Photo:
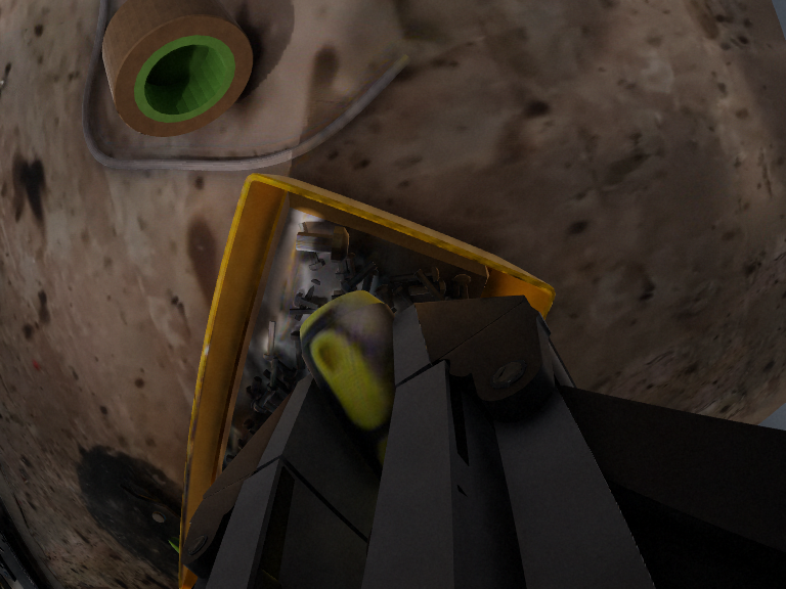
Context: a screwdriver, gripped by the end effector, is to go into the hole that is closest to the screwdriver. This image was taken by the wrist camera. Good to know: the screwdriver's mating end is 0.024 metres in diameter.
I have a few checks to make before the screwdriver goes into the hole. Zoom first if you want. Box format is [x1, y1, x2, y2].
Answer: [0, 40, 490, 530]
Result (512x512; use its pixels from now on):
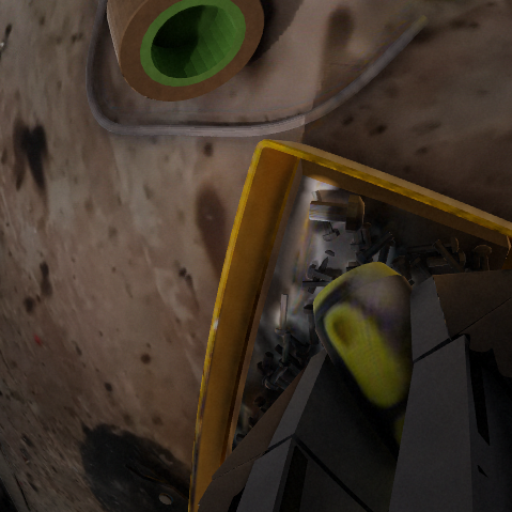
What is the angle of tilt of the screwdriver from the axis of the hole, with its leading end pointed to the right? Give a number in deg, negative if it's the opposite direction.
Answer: 1
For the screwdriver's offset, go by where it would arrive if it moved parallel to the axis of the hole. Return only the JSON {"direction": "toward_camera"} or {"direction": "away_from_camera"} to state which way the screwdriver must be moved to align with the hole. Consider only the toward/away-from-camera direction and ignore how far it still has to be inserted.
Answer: {"direction": "toward_camera"}
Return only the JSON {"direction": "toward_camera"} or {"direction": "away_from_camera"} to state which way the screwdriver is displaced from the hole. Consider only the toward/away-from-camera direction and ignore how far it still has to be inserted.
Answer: {"direction": "away_from_camera"}
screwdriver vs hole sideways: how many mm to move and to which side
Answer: 4 mm, left
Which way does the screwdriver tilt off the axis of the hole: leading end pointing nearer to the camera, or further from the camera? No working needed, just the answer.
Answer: Further
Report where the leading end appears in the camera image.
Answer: (346, 281)
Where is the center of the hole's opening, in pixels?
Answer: (194, 43)
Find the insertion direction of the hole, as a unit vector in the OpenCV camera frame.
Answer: [-0.55, -0.82, 0.18]
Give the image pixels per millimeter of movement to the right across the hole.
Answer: 3.5
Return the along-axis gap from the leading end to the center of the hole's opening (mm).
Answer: 80
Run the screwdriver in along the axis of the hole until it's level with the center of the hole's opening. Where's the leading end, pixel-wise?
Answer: (219, 64)
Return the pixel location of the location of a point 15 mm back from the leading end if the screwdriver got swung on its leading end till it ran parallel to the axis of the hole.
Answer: (381, 335)
